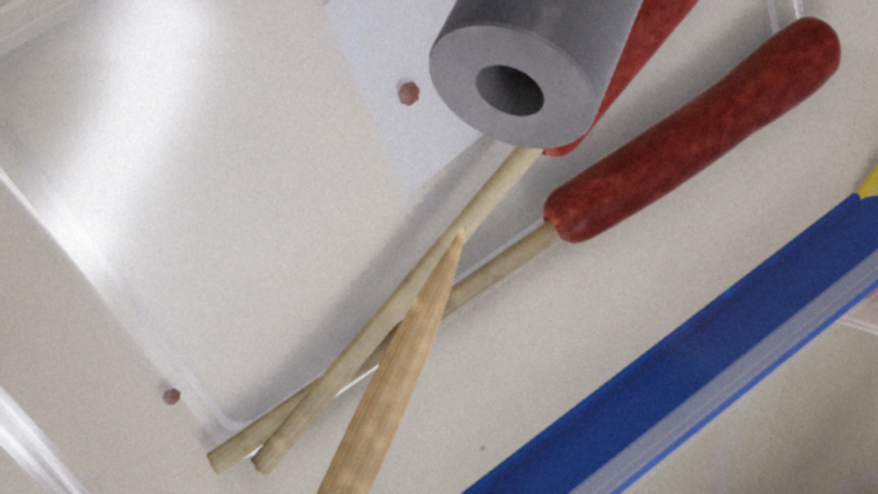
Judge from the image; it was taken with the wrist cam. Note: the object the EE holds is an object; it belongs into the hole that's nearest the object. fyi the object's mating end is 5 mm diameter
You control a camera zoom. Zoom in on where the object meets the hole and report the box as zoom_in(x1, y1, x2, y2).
zoom_in(260, 0, 740, 480)
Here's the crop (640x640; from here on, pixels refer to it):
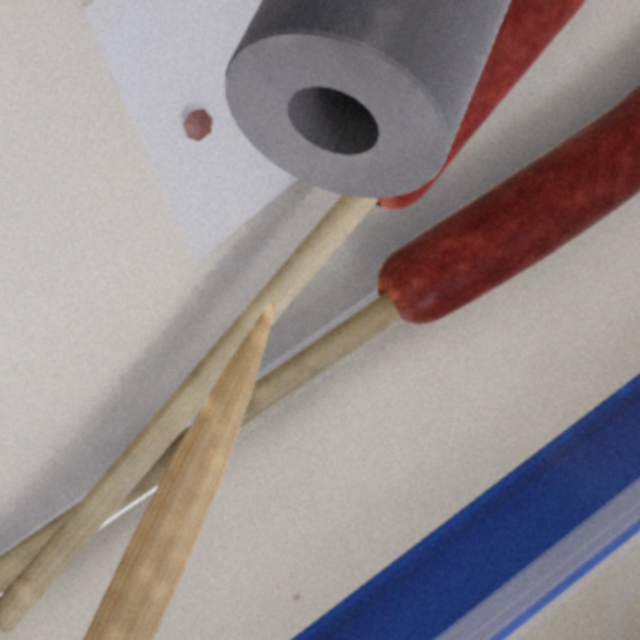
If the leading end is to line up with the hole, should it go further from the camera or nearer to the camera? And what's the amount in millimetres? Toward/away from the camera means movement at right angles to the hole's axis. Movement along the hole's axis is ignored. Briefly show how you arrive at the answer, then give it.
Leading end at (274, 300), hole at (332, 121)
Gap along the axis ≈ 24.7 mm
Pushed straight in, it lands at (364, 104)
Its miss has a component of 28.5 px nearer to the camera
Scale that way ≈ 6.15 px/mm
Offset = 28.5 / 6.15 = 4.6 mm
Answer: further, 4.6 mm
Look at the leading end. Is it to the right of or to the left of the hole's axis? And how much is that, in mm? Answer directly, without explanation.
right, 2.2 mm
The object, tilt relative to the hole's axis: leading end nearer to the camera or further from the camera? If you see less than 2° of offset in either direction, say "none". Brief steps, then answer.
Leading end at (274, 300)
30 mm back along its center line: (138, 595)
If it were straight, that would be at (138, 596)
The difference has a component of 0.2 px nearer to the camera
At about 3.18 px/mm, that's 0.2 / 3.18 = 0.1 mm
Its back end leans asin(0.1 / 30) = 0° that way
Answer: none
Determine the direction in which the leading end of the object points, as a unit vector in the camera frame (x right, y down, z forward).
[0.38, -0.80, 0.46]
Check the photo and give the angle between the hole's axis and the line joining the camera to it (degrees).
53°
